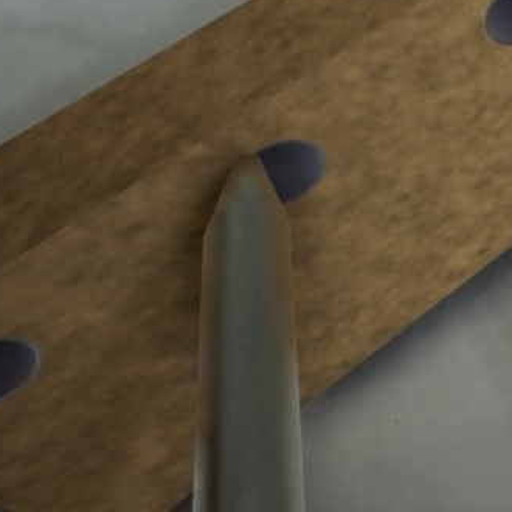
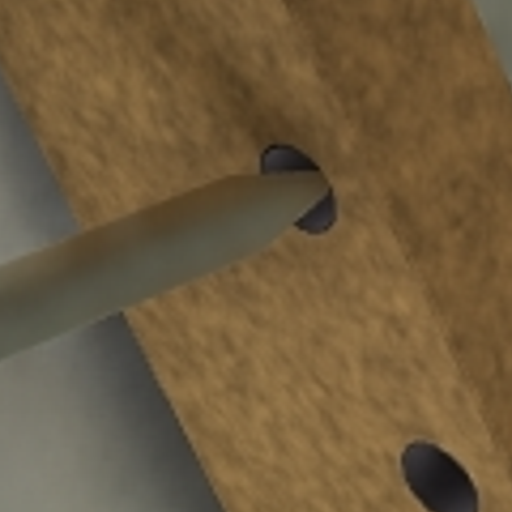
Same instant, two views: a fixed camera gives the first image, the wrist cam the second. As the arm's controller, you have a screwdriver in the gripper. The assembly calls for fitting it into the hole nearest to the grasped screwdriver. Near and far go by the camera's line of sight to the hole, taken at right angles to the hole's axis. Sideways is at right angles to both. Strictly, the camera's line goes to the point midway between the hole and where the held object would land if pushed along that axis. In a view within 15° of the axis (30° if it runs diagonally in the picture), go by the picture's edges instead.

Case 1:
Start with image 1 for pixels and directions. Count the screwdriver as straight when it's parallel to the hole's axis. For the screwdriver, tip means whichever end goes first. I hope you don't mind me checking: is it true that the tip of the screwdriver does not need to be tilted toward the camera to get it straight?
Yes
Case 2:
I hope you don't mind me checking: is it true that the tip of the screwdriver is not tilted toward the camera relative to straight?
No
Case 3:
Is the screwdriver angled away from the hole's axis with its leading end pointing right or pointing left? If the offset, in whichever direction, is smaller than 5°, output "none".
right
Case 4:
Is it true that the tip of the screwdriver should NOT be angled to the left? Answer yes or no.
no
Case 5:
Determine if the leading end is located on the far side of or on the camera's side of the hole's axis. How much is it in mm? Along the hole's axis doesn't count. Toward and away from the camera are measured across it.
camera's side, 4.0 mm
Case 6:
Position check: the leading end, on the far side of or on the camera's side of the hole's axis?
camera's side
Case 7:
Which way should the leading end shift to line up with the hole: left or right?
right
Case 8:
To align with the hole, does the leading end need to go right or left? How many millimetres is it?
right, 2.4 mm
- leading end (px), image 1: (246, 161)
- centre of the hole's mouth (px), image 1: (281, 173)
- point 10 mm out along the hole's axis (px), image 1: (303, 245)
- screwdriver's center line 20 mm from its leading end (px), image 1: (249, 361)
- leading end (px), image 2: (320, 183)
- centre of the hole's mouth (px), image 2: (297, 189)
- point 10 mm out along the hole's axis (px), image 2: (211, 251)
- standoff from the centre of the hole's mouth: 1.2 mm
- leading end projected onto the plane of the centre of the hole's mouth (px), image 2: (331, 175)
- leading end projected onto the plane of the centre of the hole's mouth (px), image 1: (244, 153)
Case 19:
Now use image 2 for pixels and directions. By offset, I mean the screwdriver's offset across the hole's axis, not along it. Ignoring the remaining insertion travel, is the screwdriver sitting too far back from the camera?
No.
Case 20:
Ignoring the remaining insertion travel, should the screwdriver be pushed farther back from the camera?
Yes.
